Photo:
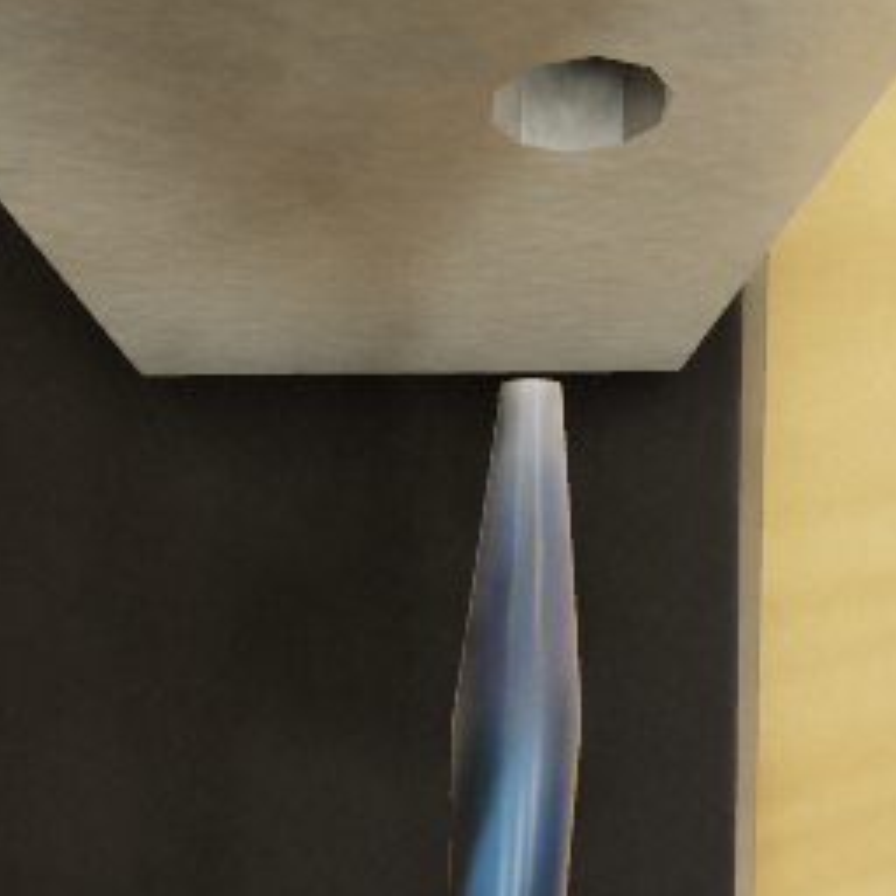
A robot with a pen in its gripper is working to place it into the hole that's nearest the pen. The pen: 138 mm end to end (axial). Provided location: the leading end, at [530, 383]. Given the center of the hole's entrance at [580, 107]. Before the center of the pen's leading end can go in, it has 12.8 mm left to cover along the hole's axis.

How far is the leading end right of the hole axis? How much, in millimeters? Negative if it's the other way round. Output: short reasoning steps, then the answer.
Leading end at [530, 383], hole at [580, 107]
Gap along the axis ≈ 12.8 mm
Pushed straight in, it lands at [532, 110]
Its miss has a component of 48.7 px left
Scale that way ≈ 16.76 px/mm
Offset = 48.7 / 16.76 = 2.9 mm
Answer: -2.9
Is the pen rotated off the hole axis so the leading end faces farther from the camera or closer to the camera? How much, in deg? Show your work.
If it were straight, the pen would be seen about 78° from end-on
It's seen about 83° from end-on
Its rear end leans 83 - 78 = 5° farther from the camera, so its leading end points closer to the camera
Answer: Closer, 5°
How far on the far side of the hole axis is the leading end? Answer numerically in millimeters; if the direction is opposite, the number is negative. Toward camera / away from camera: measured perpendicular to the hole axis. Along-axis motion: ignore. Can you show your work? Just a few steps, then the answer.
Leading end at [530, 383], hole at [580, 107]
Gap along the axis ≈ 12.8 mm
Pushed straight in, it lands at [532, 110]
Its miss has a component of 0.3 px farther from the camera
Scale that way ≈ 8.64 px/mm
Offset = 0.3 / 8.64 = 0.0 mm
Answer: 0.0
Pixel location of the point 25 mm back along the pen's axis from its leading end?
[517, 796]
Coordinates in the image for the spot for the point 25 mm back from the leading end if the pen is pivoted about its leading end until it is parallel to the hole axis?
[528, 799]
